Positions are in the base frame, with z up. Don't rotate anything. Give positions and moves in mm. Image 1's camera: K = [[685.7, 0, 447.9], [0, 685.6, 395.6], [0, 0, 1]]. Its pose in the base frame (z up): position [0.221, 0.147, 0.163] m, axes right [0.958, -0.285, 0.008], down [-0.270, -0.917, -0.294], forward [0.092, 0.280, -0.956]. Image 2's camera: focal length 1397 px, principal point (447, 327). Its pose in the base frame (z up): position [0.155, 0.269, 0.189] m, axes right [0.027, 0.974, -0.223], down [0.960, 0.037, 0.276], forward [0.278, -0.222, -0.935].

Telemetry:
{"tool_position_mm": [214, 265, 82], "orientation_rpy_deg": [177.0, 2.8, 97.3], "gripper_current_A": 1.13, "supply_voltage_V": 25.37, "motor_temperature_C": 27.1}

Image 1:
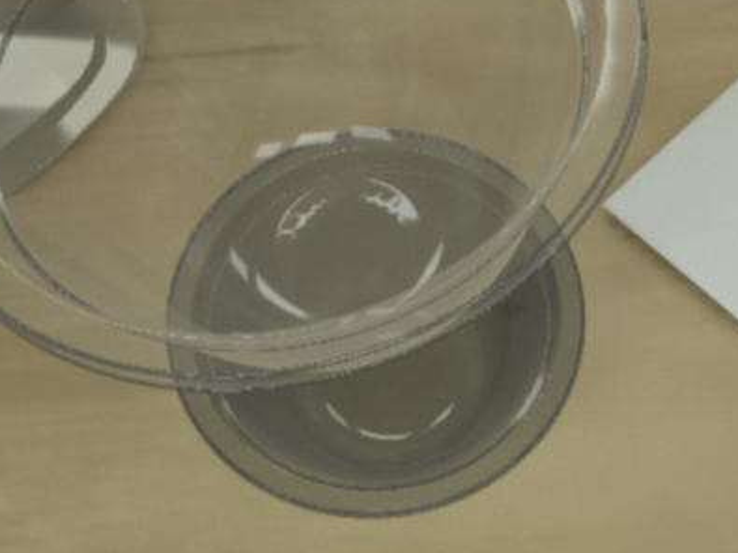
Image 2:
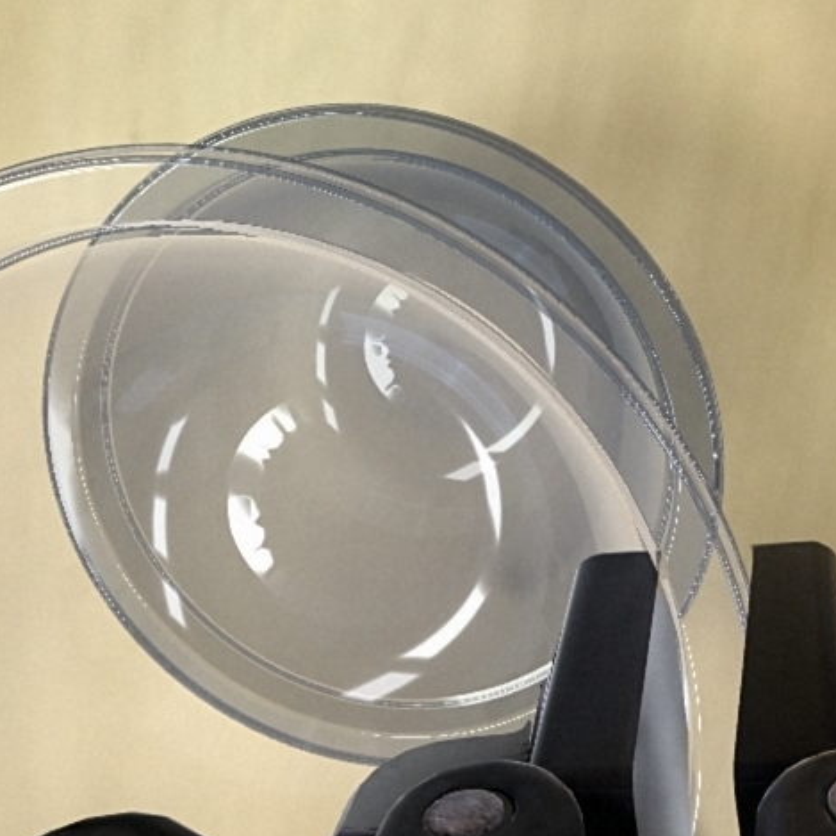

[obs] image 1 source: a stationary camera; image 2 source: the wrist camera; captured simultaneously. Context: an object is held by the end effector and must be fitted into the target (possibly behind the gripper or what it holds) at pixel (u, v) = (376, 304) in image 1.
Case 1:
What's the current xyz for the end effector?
[214, 265, 82]
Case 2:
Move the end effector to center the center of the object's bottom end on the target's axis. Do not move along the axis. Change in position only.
[3, -4, 0]
